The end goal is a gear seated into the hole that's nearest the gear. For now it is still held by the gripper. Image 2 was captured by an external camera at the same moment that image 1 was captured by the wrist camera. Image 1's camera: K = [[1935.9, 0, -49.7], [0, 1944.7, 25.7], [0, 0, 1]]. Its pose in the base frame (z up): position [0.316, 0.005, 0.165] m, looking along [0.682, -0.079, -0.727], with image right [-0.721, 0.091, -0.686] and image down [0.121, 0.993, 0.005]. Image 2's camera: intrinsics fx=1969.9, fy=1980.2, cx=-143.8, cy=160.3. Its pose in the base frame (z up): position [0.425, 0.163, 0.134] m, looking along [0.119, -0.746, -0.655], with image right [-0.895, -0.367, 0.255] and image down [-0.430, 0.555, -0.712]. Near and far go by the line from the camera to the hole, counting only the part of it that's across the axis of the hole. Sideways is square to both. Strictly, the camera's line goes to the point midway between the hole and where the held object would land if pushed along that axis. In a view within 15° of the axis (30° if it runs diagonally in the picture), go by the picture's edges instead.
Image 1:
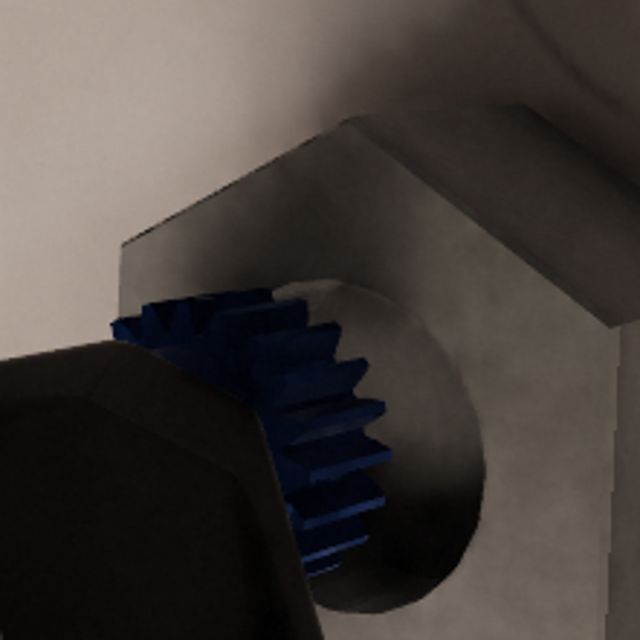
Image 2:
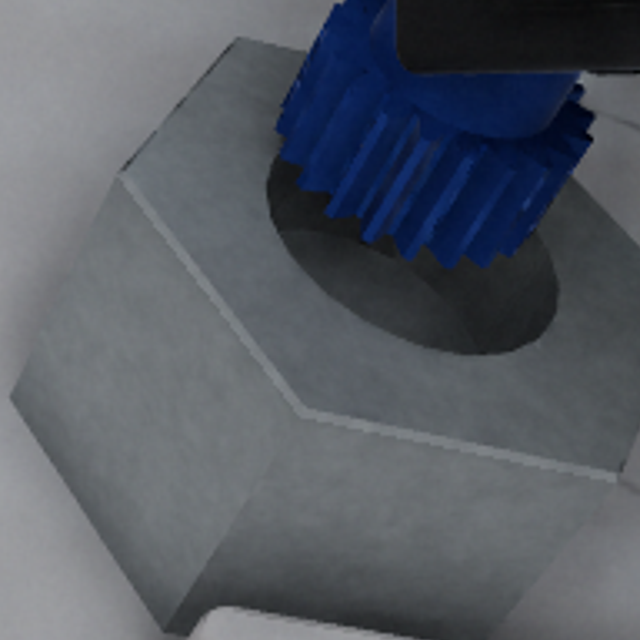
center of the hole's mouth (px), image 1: (334,445)
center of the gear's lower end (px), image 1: (266,432)
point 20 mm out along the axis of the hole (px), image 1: (180,491)
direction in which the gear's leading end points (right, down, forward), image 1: [0.69, 0.01, 0.72]
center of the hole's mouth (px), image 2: (412,235)
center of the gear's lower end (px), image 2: (403,170)
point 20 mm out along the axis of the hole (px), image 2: (528,53)
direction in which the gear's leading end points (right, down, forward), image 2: [-0.25, 0.72, 0.64]
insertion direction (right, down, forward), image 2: [-0.25, 0.71, 0.65]
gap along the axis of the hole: 4.4 mm
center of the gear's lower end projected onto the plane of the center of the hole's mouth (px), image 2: (380,207)
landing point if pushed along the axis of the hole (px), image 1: (297,423)
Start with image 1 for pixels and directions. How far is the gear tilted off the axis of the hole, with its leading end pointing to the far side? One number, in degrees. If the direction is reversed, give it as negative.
0
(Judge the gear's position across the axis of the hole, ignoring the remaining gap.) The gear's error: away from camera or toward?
Away from the camera.
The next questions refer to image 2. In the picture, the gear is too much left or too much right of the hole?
Too much left
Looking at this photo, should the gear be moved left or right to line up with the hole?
It should be moved right.
